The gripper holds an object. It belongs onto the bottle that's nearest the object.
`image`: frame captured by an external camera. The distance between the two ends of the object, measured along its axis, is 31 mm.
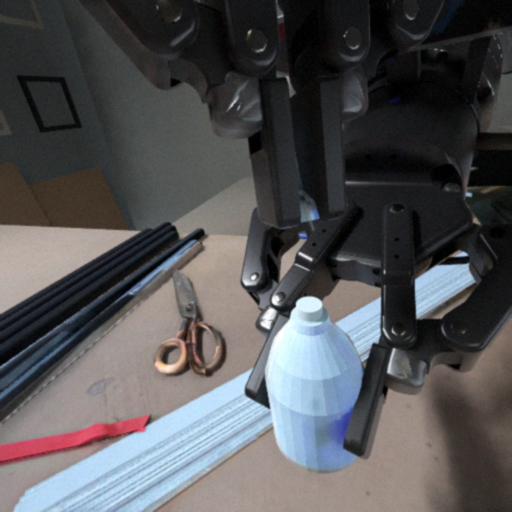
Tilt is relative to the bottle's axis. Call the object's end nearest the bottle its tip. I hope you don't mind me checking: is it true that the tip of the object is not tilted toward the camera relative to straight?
No
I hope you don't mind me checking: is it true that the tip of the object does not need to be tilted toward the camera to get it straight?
Yes
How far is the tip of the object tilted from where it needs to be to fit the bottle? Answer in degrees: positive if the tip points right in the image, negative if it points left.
+7.2°
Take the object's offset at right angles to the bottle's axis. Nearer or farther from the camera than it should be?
farther
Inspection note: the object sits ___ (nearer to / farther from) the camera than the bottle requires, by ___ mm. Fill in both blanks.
Farther from, 5 mm
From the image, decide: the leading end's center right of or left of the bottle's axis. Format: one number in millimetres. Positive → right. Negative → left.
-1
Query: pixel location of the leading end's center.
(300, 222)
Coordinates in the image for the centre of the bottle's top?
(308, 304)
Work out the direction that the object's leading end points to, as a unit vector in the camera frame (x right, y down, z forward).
[0.20, 0.98, 0.09]
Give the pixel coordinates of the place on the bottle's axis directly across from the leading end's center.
(305, 228)
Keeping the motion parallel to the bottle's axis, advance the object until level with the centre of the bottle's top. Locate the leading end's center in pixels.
(304, 295)
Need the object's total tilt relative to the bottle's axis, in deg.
22.0
